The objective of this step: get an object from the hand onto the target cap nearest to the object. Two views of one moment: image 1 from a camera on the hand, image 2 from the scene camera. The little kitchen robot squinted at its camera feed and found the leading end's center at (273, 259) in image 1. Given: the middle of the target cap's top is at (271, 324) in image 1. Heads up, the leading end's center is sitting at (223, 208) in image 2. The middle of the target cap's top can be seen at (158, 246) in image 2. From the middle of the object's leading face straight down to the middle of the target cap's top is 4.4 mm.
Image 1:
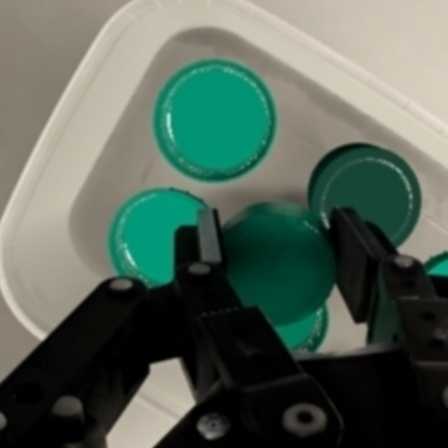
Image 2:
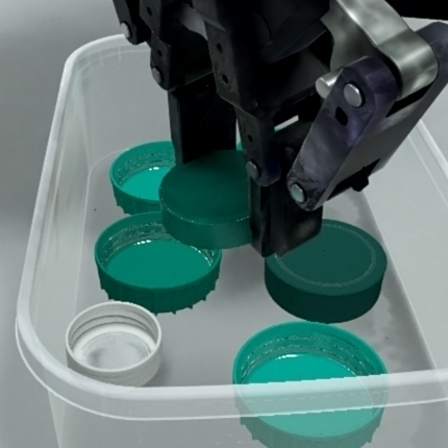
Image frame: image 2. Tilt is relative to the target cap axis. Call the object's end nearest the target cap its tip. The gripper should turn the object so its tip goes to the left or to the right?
So the tip goes to the left.
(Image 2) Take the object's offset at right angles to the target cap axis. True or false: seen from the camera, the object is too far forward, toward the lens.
False
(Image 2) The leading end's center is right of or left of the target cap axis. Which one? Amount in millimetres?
Right, 21.2 mm
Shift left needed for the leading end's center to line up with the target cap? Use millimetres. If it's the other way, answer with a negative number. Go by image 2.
21.2
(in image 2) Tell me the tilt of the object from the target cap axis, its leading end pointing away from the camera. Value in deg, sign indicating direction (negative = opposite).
3
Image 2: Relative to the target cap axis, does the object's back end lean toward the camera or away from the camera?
Toward
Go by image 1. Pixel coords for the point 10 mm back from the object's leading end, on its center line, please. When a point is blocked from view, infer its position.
(273, 273)
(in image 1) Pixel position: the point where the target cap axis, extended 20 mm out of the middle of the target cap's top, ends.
(272, 350)
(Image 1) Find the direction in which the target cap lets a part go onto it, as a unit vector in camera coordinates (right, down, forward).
[0.17, -0.10, 0.98]
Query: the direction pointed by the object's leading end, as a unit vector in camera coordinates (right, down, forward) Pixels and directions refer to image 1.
[0.19, -0.23, 0.95]
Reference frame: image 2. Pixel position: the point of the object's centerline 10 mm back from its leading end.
(220, 185)
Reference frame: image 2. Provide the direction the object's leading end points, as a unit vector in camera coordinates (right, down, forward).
[0.12, 0.82, 0.56]
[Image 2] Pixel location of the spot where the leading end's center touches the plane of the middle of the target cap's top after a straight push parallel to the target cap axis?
(222, 219)
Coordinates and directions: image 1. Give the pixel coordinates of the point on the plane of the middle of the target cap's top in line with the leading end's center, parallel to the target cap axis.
(273, 255)
